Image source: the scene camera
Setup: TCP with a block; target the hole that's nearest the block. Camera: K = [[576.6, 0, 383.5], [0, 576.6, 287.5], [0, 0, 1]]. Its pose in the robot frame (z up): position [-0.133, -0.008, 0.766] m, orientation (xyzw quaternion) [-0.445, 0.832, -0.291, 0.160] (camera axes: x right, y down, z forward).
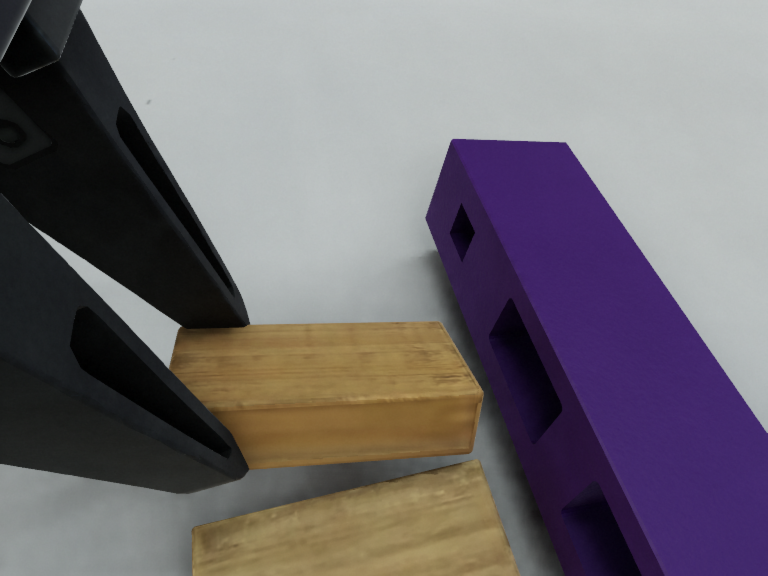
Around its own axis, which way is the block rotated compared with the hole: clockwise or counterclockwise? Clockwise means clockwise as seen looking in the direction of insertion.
counterclockwise
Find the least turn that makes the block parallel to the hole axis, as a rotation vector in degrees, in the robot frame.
[1, -1, 4]
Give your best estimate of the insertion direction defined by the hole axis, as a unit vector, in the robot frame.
[-0.34, -0.92, -0.21]
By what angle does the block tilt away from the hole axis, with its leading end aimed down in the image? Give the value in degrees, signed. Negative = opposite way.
+3
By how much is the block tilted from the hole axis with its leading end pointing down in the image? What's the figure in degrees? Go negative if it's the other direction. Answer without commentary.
+3
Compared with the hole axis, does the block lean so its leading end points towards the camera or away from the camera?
towards
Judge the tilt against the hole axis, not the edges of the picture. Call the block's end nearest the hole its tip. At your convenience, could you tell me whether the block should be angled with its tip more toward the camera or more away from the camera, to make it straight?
Away
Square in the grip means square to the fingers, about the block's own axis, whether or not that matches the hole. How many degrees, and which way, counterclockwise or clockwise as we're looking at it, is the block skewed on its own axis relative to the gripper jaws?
24 degrees counterclockwise
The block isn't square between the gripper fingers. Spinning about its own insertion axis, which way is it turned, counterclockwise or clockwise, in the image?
counterclockwise
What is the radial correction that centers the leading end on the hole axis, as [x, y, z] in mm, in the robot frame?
[1.5, -0.6, 0.2]
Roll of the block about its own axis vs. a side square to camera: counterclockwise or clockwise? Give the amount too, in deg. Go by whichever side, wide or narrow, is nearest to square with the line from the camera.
clockwise, 35°
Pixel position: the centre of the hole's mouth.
(521, 369)
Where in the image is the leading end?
(456, 382)
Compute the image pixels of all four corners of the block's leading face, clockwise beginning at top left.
(442, 318), (487, 392), (474, 456), (433, 374)
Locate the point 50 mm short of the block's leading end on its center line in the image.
(221, 392)
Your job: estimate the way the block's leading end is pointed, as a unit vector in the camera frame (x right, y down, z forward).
[0.97, 0.00, 0.22]
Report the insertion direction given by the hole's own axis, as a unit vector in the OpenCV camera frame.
[0.96, -0.05, 0.29]
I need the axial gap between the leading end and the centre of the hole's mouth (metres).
0.0167 m
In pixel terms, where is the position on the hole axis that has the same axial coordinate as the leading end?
(454, 375)
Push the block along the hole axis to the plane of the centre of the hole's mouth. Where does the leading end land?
(523, 375)
